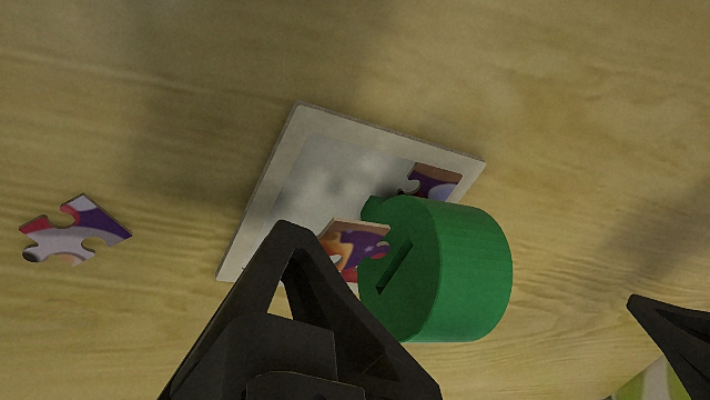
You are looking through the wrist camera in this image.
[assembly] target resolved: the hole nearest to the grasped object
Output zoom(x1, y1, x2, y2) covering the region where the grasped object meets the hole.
zoom(270, 120, 480, 330)
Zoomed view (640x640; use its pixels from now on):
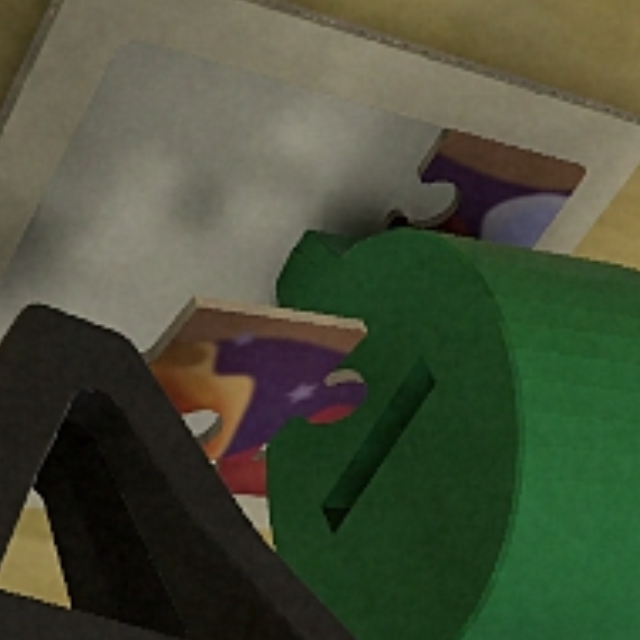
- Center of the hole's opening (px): [375, 447]
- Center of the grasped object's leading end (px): [357, 399]
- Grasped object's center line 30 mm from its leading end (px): [194, 383]
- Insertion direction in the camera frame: [0.86, 0.14, 0.48]
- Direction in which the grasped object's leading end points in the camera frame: [0.75, 0.14, 0.64]
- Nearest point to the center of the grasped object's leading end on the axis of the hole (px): [338, 444]
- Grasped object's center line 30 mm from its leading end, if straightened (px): [171, 380]
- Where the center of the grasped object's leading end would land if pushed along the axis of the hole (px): [394, 403]
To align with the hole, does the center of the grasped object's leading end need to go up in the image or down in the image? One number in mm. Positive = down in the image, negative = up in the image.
6.7
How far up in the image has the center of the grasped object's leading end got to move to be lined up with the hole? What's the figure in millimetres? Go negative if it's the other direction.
-6.7
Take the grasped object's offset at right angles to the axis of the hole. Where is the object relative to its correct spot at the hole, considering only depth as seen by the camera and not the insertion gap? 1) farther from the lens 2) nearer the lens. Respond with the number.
2
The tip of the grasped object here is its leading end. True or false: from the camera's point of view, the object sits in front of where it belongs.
True
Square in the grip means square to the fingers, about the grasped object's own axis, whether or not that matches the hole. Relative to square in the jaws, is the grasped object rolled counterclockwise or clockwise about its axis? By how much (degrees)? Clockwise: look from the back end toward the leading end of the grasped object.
0°
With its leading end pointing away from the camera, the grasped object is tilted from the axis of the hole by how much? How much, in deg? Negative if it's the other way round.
11
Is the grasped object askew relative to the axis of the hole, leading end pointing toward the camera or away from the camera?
Away
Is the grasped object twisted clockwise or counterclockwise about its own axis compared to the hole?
Clockwise
